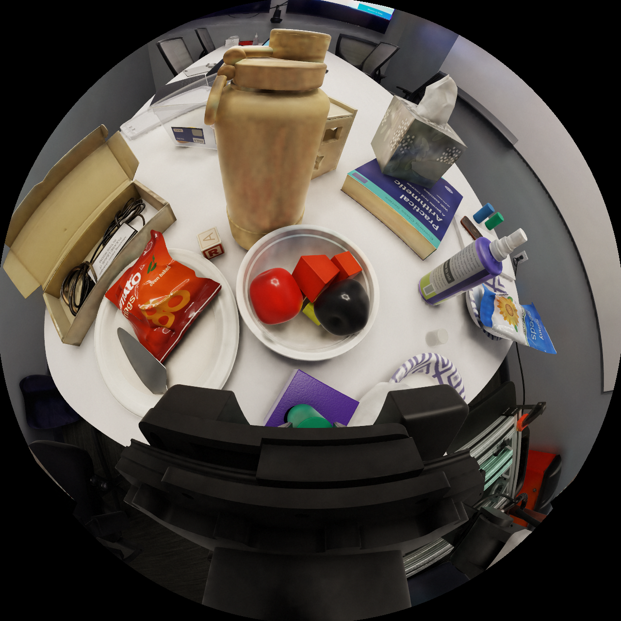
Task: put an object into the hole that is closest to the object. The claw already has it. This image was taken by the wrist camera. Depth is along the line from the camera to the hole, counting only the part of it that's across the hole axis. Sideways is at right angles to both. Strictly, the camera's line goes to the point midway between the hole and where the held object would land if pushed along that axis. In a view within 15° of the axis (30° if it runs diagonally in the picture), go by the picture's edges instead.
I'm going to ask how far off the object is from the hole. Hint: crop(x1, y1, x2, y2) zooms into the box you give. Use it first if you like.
crop(230, 360, 330, 460)
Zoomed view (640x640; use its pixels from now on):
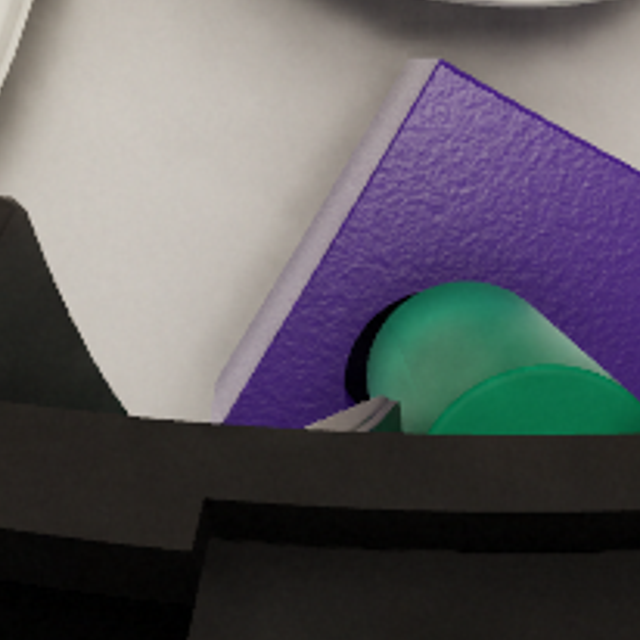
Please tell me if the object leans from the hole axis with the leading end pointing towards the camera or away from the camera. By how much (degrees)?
towards, 1°
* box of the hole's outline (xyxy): [344, 288, 540, 474]
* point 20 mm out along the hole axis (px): (461, 415)
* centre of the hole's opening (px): (443, 382)
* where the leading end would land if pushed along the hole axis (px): (461, 370)
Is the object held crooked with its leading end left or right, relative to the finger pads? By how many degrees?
left, 11°
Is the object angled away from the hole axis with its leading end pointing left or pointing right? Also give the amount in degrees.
0°
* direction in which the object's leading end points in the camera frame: [-0.18, 0.26, 0.95]
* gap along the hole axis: 1 mm
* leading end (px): (463, 372)
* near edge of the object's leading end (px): (415, 292)
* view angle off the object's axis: 16°
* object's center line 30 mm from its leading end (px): (497, 423)
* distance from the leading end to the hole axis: 3 mm
